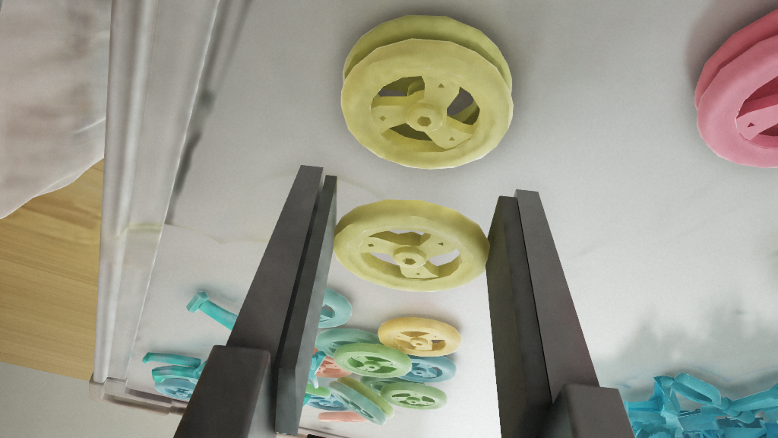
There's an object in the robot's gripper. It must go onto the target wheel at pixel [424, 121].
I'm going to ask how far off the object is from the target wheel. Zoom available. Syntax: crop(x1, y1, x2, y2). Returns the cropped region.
crop(230, 0, 640, 410)
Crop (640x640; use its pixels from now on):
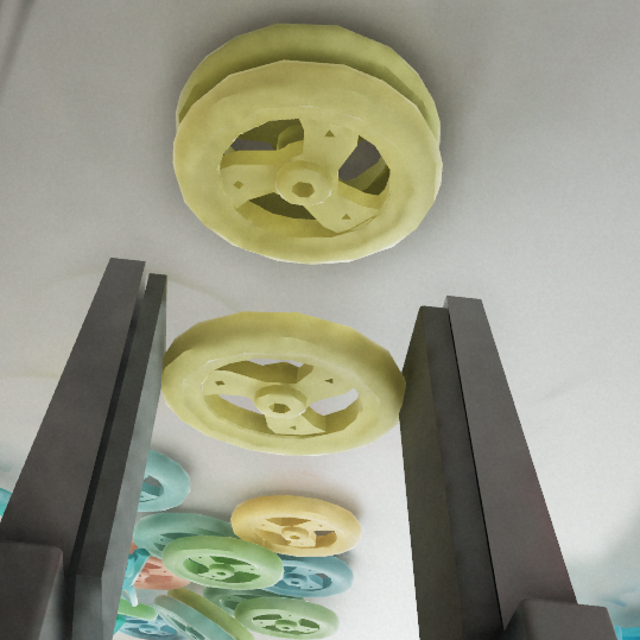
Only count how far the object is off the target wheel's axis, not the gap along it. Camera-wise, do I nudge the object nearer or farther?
nearer
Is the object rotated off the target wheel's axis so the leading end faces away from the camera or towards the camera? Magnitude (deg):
0°
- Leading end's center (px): (283,373)
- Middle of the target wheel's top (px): (304,190)
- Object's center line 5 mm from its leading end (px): (279,408)
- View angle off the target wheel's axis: 48°
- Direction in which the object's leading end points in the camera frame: [0.12, -0.84, 0.53]
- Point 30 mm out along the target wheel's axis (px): (276,425)
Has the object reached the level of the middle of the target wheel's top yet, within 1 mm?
No
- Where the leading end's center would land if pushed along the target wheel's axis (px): (292,292)
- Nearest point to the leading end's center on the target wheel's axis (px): (293,277)
